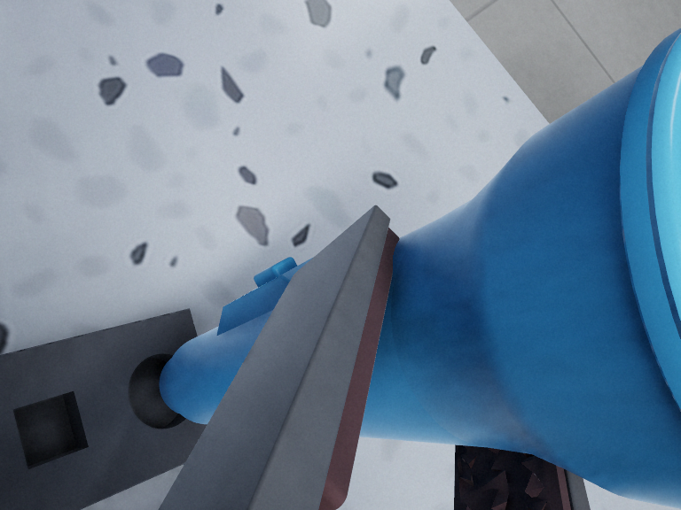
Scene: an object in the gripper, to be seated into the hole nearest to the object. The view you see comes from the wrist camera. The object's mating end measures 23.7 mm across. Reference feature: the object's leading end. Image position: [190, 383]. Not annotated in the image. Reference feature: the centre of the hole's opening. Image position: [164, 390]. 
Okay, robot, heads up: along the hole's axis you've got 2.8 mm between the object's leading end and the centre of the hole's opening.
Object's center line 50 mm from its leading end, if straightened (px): [269, 364]
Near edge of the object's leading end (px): [158, 390]
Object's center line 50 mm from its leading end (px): [239, 372]
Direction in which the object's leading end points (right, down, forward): [-0.49, 0.23, 0.84]
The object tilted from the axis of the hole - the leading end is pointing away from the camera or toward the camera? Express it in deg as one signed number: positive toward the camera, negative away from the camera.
-12
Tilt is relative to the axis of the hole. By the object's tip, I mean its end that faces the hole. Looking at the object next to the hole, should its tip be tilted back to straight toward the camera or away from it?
Its tip should be tilted back toward the camera.
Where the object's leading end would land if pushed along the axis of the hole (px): [186, 383]
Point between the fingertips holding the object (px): [428, 336]
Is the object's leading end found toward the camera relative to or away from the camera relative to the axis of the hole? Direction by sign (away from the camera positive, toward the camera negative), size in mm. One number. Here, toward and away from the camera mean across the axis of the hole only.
9.0
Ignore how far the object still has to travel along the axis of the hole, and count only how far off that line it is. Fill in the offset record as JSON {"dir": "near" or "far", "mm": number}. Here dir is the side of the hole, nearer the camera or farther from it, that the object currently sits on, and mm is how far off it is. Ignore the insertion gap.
{"dir": "far", "mm": 9.0}
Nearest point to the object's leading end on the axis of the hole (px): [167, 389]
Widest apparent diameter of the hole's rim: 75 px
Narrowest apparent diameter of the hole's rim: 69 px
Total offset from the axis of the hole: 9.0 mm
